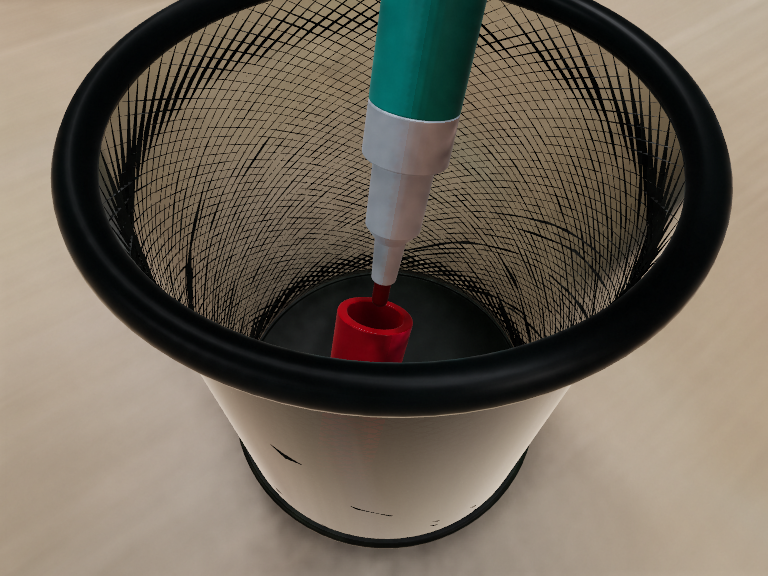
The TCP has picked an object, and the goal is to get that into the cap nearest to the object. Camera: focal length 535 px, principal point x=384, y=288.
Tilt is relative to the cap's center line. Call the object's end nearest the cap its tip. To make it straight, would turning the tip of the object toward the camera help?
Yes

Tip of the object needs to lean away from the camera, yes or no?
No

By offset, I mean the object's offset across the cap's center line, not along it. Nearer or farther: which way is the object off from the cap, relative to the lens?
Farther

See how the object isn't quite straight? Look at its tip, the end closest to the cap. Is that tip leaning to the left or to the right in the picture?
Right

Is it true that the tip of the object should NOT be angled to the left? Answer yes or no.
no
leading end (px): x=378, y=304
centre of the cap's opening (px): x=375, y=314
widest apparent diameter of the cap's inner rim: 56 px
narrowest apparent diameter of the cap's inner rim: 26 px
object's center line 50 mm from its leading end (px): x=421, y=66
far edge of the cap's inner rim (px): x=378, y=301
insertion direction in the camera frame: [-0.20, 0.89, 0.41]
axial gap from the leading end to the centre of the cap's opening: 2 mm
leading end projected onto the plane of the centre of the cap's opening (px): x=377, y=312
